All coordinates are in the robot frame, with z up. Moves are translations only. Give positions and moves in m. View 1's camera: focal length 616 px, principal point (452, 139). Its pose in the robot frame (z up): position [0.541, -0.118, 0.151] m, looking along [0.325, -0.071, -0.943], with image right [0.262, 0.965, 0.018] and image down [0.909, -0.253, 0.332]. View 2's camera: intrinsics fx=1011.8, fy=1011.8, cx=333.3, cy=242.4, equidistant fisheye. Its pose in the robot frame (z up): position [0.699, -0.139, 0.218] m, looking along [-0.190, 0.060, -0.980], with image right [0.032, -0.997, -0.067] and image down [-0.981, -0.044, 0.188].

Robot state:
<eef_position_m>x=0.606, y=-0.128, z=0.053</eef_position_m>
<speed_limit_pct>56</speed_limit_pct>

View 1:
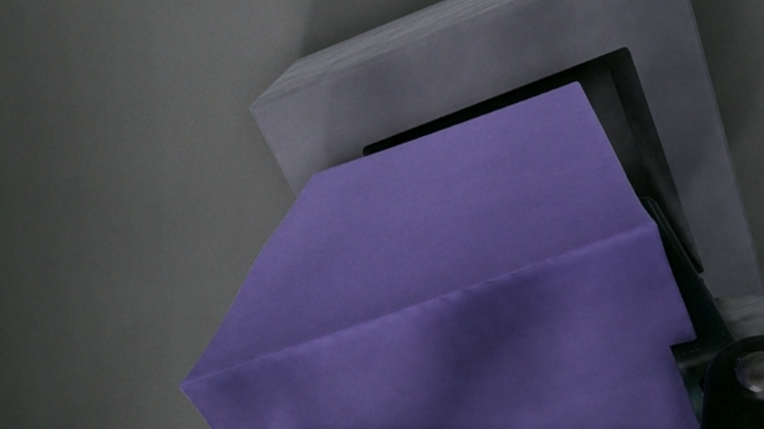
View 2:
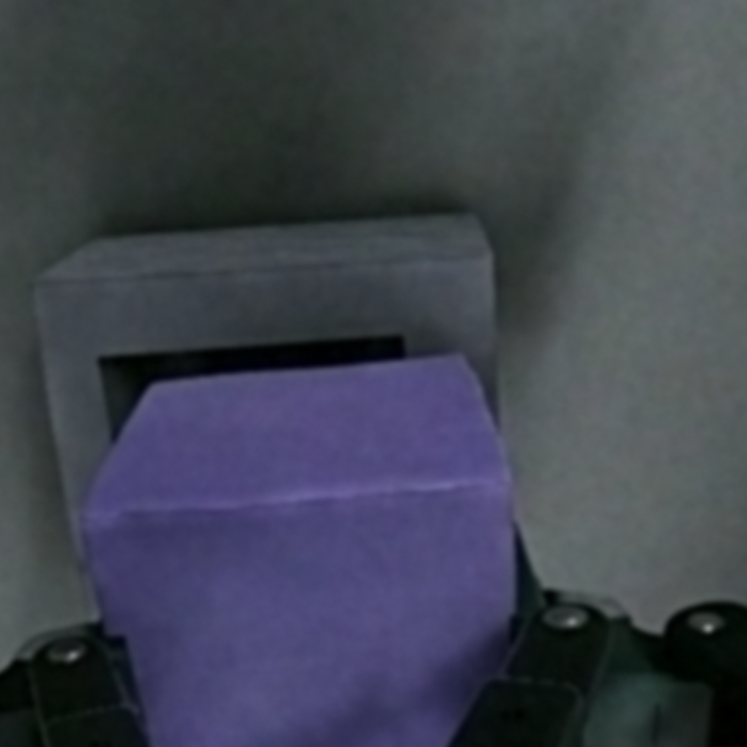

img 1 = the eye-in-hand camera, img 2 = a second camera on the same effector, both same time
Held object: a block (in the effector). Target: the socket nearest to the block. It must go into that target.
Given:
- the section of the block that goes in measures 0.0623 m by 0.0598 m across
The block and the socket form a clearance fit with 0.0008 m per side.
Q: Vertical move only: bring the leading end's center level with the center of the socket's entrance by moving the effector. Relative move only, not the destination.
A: x=0.000, y=0.000, z=-0.008

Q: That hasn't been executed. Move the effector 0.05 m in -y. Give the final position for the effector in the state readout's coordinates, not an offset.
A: x=0.606, y=-0.178, z=0.053

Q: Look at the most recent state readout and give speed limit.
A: 56%
